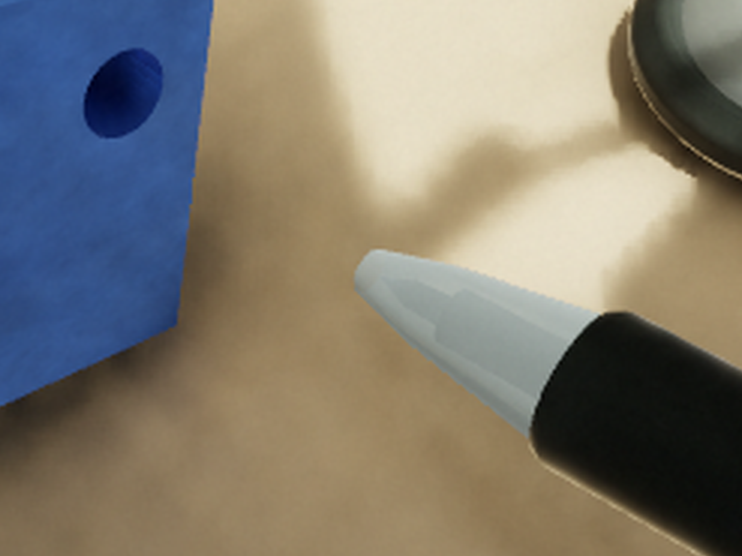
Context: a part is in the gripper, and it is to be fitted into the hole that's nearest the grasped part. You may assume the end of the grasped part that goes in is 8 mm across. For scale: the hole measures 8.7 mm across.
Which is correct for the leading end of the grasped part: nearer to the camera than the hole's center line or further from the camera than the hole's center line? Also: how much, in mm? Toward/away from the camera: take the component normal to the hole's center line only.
Further, 1.5 mm

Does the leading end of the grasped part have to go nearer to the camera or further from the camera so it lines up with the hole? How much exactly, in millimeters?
Nearer, 1.5 mm

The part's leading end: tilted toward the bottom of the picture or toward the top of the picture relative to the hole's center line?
Down

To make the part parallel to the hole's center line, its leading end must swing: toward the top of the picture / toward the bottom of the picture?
Up

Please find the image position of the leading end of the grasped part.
x=369, y=271

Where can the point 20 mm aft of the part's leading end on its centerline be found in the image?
x=616, y=405

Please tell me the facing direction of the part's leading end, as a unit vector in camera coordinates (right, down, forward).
[-0.69, -0.43, 0.58]

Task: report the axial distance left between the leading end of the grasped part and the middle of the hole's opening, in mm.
29.2 mm

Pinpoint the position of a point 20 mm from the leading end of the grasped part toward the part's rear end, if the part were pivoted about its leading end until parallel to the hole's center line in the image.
x=594, y=440

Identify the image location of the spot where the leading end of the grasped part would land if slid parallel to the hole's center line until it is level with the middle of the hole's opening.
x=136, y=97

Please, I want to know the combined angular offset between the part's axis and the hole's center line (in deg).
7 degrees
